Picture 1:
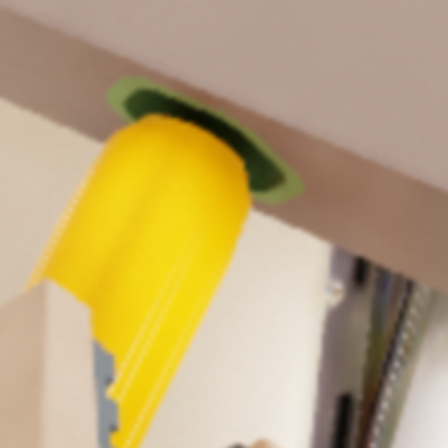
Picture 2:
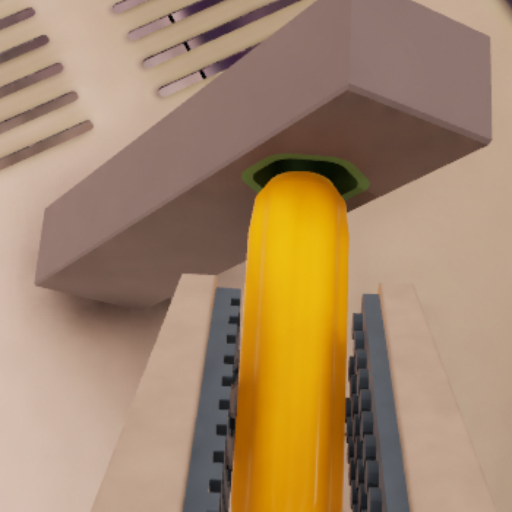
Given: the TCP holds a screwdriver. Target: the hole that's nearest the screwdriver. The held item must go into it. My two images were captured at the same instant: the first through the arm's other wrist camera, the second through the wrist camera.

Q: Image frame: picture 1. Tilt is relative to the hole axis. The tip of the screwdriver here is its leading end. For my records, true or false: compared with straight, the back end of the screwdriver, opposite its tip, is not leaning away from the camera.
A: True
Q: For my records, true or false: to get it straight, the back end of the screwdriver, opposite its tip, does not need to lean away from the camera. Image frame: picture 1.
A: False
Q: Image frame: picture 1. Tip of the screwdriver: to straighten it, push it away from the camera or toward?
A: Toward
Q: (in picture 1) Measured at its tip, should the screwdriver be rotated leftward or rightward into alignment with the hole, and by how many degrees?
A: Rightward, 3°
